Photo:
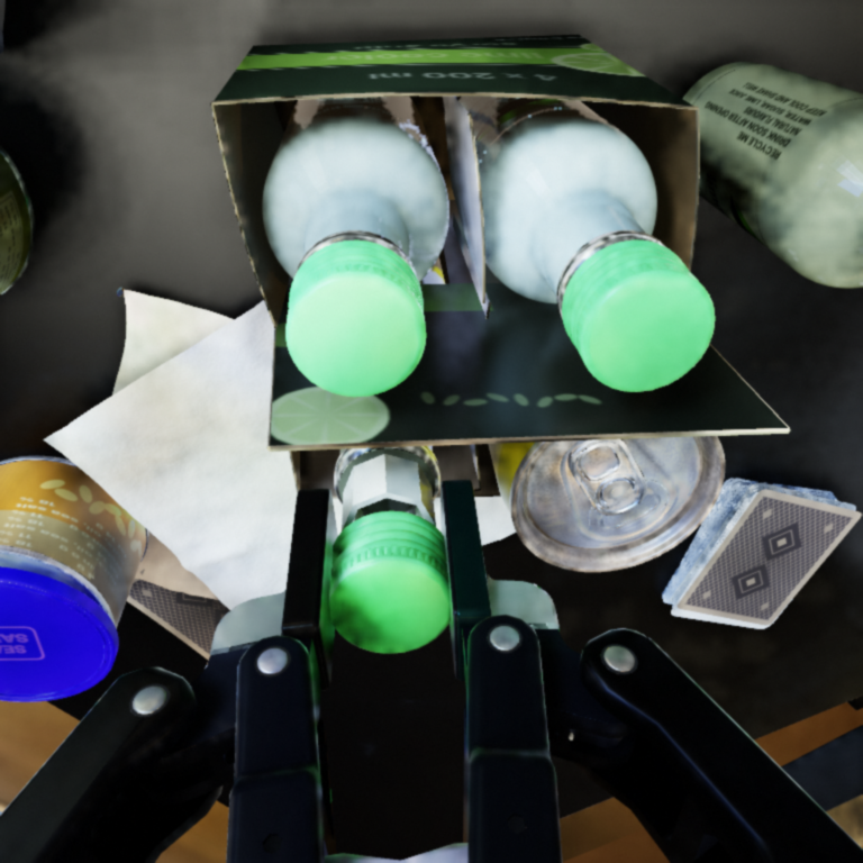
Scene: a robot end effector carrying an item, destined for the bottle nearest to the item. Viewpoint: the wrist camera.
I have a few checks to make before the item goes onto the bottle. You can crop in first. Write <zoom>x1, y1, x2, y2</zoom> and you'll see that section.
<zoom>280, 430, 500, 650</zoom>
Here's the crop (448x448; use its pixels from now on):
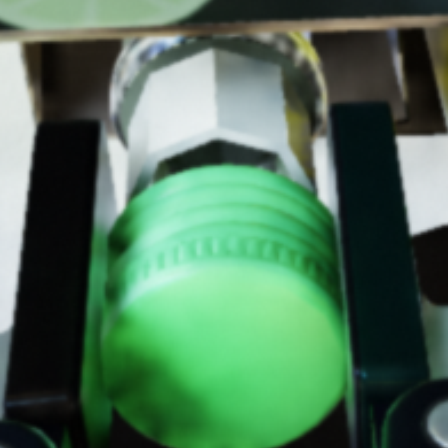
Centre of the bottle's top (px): (222, 201)
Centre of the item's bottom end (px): (225, 256)
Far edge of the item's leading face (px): (228, 348)
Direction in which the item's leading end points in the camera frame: [-0.06, -0.48, 0.88]
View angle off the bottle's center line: 42°
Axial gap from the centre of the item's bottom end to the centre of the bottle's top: 4 mm
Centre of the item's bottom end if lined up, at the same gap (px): (223, 227)
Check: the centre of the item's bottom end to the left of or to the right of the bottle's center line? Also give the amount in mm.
0 mm
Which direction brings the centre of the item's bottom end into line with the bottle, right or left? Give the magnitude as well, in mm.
0 mm
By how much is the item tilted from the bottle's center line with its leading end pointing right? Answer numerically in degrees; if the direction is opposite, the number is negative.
1
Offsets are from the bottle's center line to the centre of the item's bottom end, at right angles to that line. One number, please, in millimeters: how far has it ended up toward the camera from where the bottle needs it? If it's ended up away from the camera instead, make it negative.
-4 mm
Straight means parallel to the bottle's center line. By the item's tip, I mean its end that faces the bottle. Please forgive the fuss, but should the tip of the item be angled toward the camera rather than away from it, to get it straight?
Yes
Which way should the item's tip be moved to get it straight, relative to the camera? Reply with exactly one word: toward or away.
toward
